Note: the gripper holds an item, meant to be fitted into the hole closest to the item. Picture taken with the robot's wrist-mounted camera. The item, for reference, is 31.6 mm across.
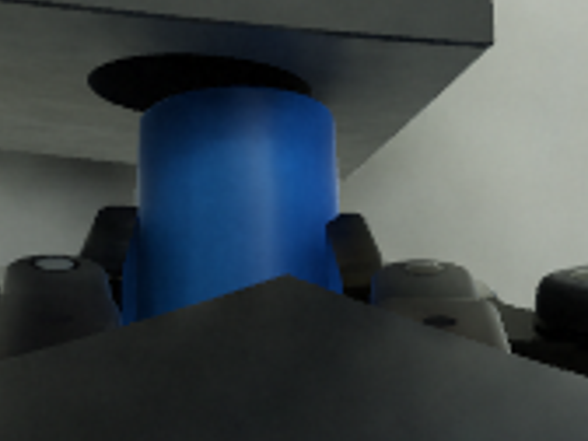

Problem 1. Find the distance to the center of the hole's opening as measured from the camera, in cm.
17.4 cm

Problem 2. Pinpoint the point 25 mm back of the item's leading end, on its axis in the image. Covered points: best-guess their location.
x=237, y=272

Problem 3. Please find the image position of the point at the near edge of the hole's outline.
x=199, y=53

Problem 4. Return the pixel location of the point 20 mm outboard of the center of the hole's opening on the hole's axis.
x=190, y=211

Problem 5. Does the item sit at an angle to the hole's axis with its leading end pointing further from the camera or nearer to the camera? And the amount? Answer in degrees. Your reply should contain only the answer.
Further, 5.8°

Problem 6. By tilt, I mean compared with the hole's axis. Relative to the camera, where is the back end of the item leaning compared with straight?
Toward the camera

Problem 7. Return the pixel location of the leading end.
x=236, y=122

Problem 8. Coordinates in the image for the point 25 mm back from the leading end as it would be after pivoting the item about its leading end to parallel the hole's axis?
x=227, y=275

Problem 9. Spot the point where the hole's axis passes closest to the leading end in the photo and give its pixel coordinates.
x=197, y=117

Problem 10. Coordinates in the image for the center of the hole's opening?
x=199, y=90

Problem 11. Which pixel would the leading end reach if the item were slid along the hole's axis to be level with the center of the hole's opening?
x=237, y=95

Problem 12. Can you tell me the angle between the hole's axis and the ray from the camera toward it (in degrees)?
72.8°

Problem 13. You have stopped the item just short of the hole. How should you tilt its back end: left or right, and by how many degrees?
Left, 3.3°

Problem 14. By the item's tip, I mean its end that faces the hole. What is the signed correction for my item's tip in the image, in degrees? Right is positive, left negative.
3.3°
